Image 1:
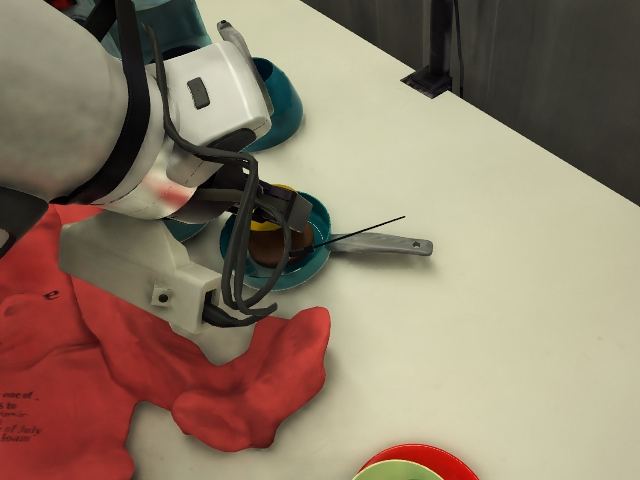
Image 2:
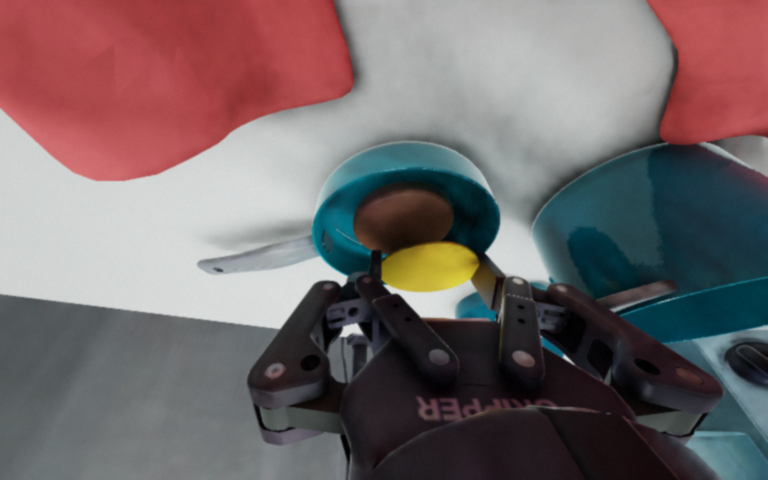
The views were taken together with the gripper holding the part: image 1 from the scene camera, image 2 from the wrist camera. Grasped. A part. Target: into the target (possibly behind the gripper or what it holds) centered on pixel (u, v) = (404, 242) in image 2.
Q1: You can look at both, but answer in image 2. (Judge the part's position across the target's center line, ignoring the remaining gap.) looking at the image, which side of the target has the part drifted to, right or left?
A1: right
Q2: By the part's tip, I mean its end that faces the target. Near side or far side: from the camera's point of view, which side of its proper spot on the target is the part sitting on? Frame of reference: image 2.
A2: Far side
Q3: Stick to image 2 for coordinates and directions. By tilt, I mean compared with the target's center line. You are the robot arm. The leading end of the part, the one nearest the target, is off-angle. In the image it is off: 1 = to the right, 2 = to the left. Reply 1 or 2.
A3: 1
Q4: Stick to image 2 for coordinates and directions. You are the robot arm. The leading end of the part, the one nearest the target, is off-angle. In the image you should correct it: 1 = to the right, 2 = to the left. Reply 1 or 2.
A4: 2
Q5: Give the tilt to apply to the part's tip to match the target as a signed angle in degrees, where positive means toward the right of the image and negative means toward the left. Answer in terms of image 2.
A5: -2°
